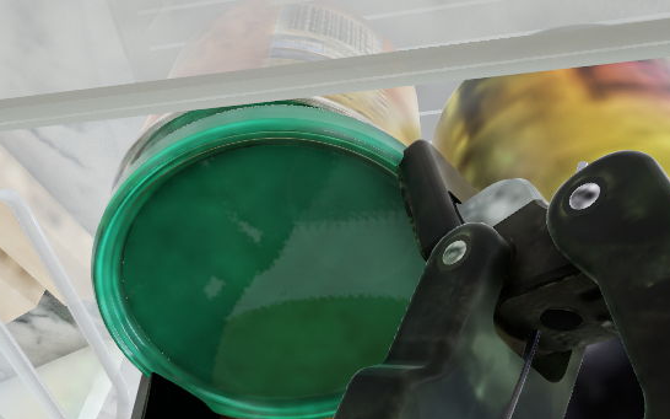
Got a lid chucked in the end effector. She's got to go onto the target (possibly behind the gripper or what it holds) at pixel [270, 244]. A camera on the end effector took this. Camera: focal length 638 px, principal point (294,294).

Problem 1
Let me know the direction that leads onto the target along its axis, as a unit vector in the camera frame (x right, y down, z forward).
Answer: [0.08, -0.70, 0.71]
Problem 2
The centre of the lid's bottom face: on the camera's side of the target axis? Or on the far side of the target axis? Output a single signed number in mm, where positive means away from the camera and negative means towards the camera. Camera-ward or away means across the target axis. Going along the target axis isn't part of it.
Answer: -5.1
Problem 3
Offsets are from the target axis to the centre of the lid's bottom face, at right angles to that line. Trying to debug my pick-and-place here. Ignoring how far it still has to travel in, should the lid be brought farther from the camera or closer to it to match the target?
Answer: Farther
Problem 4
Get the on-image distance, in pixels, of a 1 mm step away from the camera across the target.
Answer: 2.9
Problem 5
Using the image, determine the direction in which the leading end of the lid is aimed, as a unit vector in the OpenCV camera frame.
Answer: [-0.01, -0.62, 0.79]
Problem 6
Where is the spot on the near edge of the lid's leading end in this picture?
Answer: (308,105)
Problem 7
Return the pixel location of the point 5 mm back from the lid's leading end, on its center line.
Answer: (281,293)
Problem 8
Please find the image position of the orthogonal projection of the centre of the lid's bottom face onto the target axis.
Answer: (262,293)
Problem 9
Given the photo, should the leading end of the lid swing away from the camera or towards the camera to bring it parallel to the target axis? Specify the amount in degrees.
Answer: towards, 7°
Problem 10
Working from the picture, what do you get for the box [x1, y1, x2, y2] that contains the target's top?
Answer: [109, 93, 436, 350]
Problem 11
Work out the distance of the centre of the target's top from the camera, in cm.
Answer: 16.9 cm
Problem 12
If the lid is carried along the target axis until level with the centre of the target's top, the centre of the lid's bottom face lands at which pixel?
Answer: (288,232)
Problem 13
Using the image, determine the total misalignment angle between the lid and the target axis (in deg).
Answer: 8°
